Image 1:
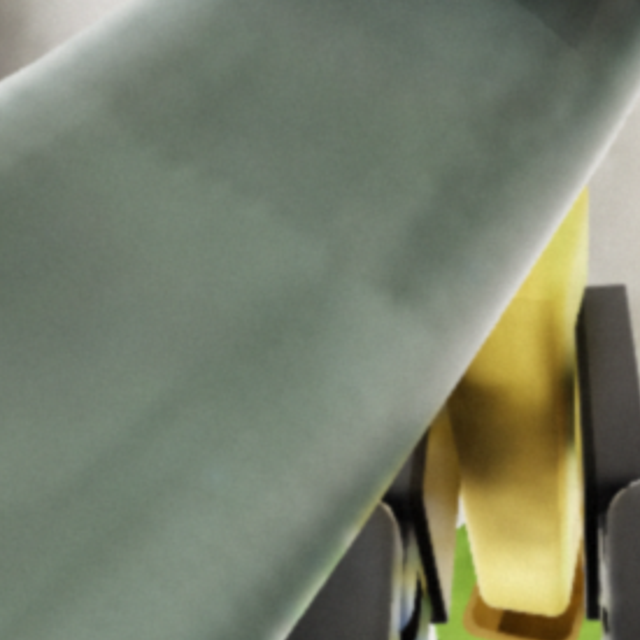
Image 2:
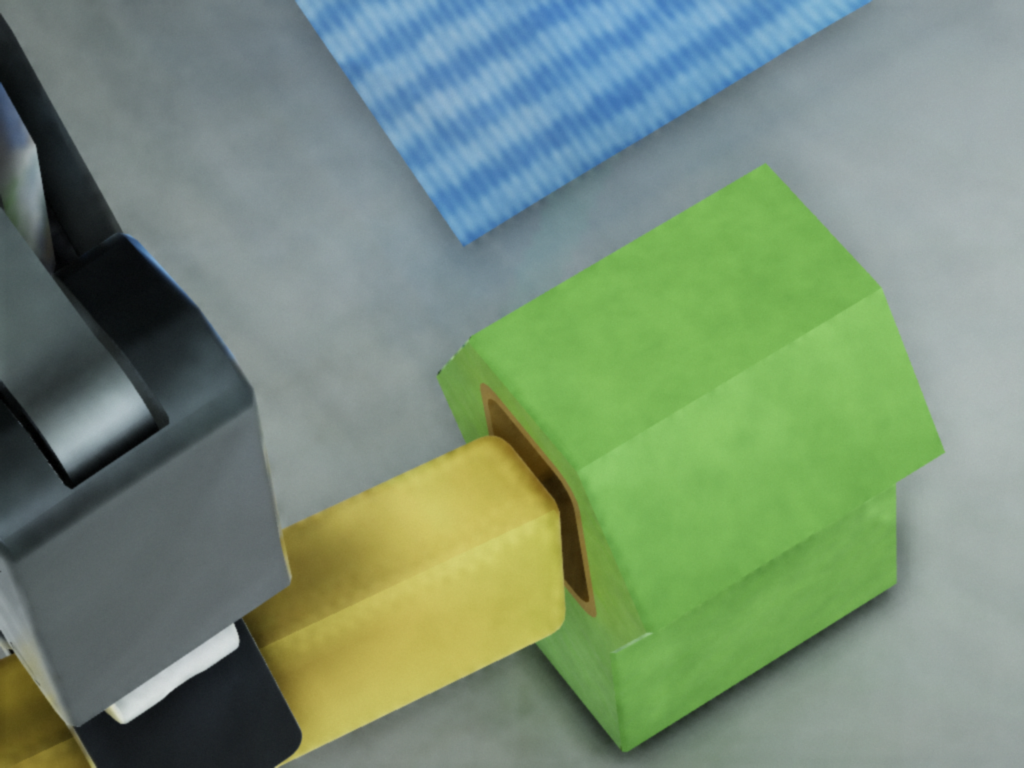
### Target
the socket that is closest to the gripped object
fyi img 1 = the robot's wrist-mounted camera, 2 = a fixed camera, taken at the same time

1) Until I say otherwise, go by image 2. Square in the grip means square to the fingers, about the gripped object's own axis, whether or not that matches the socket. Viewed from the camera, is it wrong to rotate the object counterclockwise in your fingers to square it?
No
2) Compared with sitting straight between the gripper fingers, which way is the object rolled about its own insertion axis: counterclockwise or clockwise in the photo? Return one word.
clockwise
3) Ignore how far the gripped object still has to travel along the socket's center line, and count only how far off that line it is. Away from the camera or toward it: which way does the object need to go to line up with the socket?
toward
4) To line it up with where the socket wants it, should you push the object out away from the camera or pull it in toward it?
Pull in
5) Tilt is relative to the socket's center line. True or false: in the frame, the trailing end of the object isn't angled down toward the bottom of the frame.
True
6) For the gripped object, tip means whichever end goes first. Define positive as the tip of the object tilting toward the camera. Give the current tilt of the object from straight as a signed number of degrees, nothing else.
-5
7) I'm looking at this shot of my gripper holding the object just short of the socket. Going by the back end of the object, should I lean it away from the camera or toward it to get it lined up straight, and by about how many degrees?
Away from the camera, 5°
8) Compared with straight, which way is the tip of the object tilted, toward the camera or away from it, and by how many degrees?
Away from the camera, 5°
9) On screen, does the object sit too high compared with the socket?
No
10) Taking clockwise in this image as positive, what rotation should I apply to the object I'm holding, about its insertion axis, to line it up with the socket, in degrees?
+5°
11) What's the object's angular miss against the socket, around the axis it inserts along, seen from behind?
5 degrees counterclockwise
